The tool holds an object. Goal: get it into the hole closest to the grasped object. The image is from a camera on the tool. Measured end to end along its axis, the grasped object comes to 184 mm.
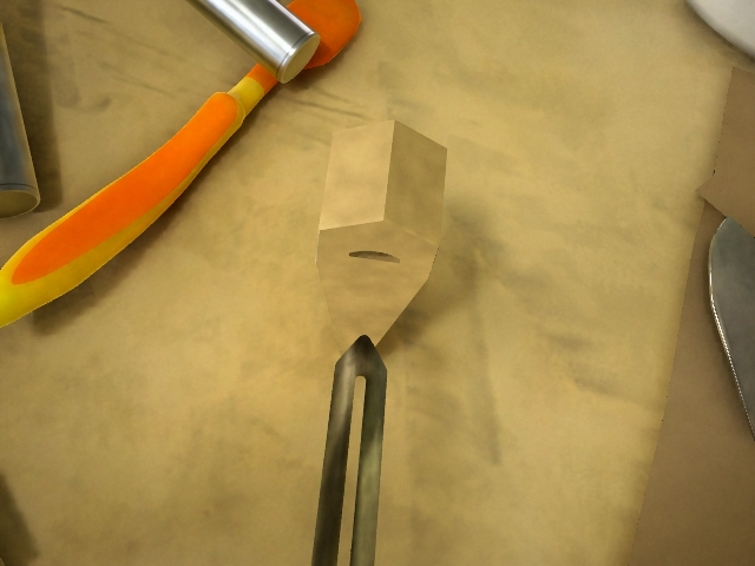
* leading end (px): (364, 335)
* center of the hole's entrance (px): (375, 255)
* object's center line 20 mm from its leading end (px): (354, 426)
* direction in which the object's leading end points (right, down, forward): [0.08, -0.75, 0.65]
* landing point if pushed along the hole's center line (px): (374, 256)
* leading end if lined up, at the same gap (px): (366, 335)

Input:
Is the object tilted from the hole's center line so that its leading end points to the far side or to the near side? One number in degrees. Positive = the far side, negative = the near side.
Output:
+13

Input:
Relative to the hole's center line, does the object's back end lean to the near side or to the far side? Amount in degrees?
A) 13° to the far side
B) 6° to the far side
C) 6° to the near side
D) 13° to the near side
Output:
D
